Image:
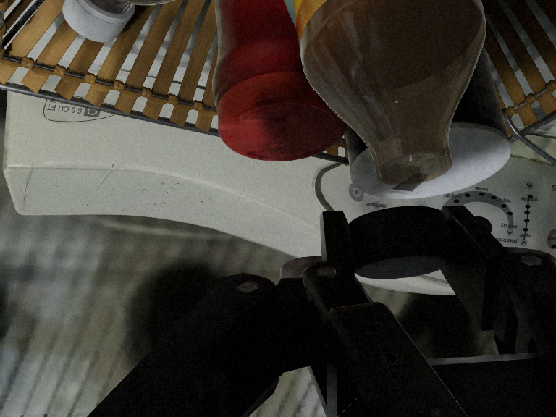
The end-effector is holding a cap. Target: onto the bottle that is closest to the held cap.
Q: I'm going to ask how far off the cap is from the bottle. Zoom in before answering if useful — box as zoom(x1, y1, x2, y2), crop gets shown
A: zoom(200, 50, 490, 340)
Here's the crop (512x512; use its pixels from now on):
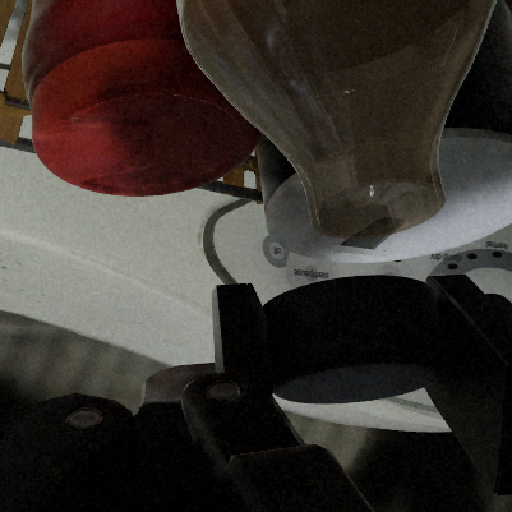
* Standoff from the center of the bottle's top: 25.1 mm
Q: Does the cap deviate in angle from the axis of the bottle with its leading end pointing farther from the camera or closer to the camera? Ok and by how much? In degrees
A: Closer, 1.2°
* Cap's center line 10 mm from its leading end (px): (352, 362)
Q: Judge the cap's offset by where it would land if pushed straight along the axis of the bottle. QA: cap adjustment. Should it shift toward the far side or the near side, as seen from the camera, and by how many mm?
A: Far side, 18.4 mm
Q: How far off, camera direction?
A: 18.4 mm too close to the camera.
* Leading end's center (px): (344, 306)
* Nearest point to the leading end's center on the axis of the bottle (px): (397, 331)
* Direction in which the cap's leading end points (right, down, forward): [-0.05, -0.93, 0.36]
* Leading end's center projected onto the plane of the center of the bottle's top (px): (325, 176)
